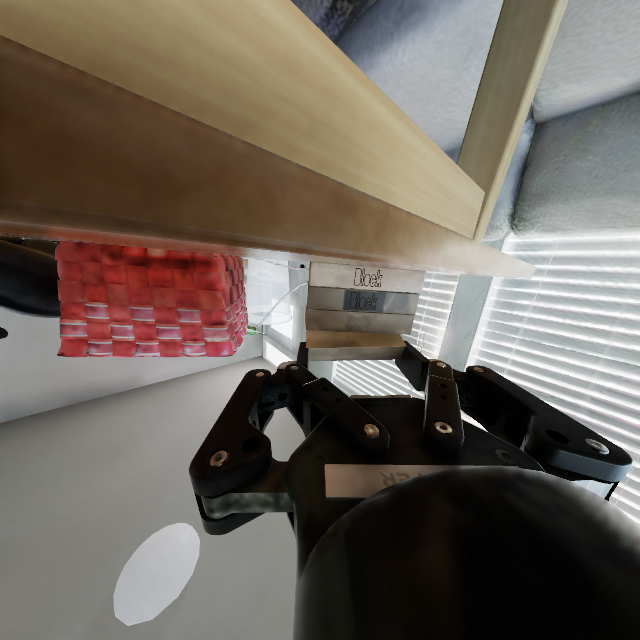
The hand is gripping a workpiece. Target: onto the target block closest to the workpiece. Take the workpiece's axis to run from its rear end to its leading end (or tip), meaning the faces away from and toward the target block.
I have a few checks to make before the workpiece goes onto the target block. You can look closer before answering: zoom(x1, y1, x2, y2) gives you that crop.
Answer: zoom(280, 230, 470, 420)
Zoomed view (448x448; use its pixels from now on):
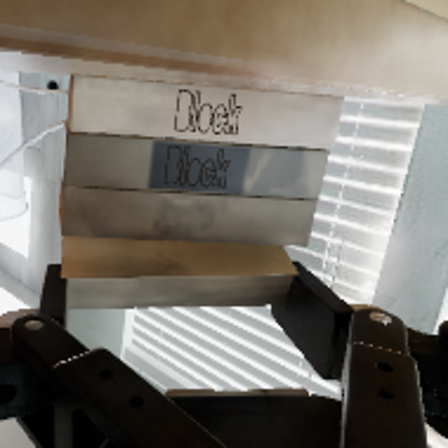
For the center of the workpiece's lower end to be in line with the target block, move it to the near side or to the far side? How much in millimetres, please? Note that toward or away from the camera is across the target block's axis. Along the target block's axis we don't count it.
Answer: Unclear from this view: probably between 14.0 mm to the near side and 2.0 mm to the near side. I'd look again from closer, or from another side.
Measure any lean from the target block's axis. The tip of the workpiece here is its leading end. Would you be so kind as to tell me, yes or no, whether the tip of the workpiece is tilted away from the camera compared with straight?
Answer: No
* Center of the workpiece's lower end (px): (174, 250)
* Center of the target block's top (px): (177, 229)
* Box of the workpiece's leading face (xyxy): [60, 226, 299, 278]
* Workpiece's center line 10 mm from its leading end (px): (171, 272)
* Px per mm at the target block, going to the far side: 0.9
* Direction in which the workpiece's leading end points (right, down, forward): [0.01, -0.81, -0.59]
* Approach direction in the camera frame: [0.08, -0.96, -0.27]
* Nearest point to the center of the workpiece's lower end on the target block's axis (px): (173, 255)
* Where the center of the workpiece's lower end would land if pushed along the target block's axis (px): (177, 225)
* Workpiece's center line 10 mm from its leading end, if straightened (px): (170, 278)
